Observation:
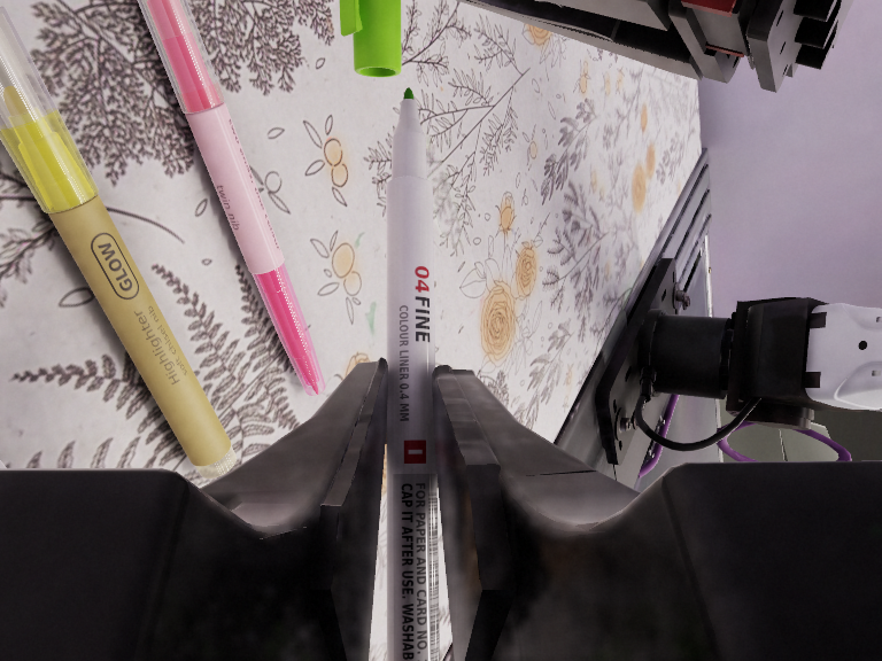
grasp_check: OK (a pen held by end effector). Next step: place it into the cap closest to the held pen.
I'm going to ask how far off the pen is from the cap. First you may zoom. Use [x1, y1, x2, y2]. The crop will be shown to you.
[270, 0, 510, 240]
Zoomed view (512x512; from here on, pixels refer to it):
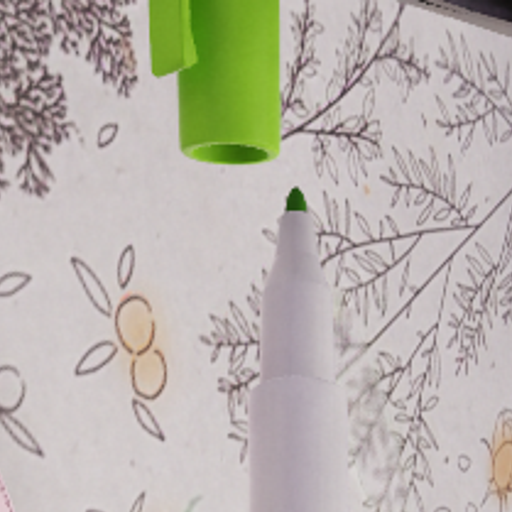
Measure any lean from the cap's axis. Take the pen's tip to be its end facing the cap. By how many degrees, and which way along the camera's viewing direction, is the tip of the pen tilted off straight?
19° away from the camera
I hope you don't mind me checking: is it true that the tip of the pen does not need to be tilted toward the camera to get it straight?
No
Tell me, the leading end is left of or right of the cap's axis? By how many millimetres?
right, 7.1 mm
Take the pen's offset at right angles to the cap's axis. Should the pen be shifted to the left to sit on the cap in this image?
Yes
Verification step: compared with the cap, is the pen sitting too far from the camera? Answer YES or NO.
NO
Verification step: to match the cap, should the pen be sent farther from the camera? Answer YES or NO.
YES
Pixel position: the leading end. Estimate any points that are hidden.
(295, 187)
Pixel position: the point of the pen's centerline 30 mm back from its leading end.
(298, 454)
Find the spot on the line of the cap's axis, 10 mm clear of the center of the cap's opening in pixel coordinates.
(231, 246)
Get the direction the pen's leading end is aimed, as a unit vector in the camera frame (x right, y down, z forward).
[-0.02, -0.98, 0.20]
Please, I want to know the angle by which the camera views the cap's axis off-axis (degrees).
78°
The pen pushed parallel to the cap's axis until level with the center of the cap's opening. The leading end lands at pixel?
(295, 136)
